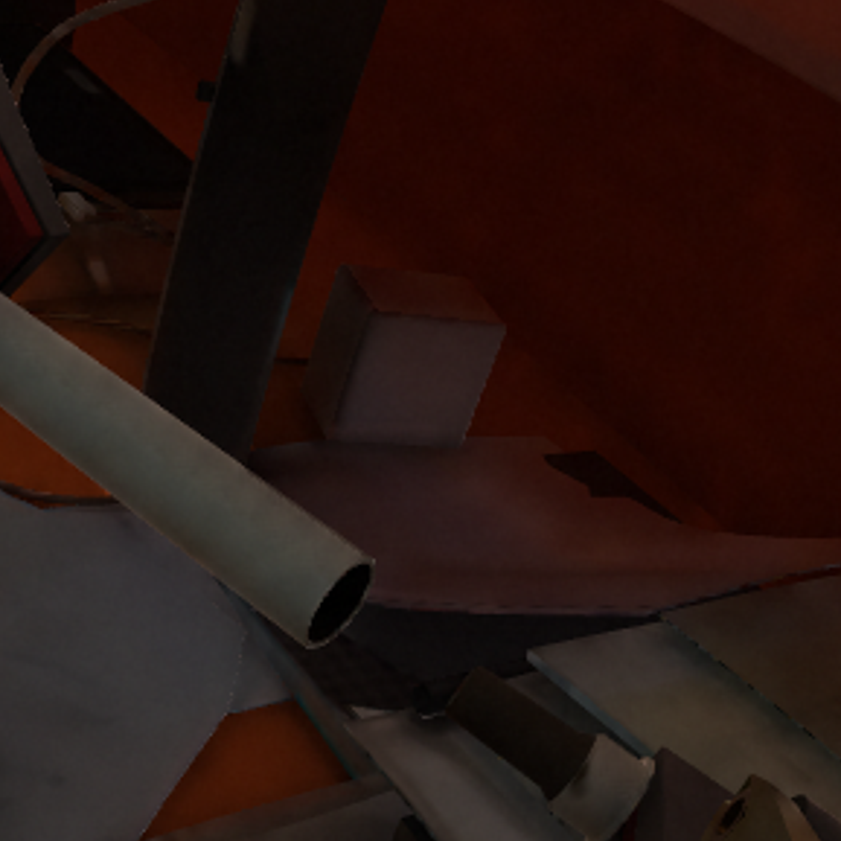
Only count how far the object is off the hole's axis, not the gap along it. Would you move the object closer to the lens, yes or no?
Yes
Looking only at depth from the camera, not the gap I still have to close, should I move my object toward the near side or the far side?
Toward the near side.
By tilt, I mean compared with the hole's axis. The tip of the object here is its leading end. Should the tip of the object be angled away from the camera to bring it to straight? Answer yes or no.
yes
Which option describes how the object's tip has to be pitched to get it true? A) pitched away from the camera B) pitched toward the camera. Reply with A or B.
A
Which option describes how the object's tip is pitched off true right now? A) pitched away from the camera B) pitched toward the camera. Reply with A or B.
B
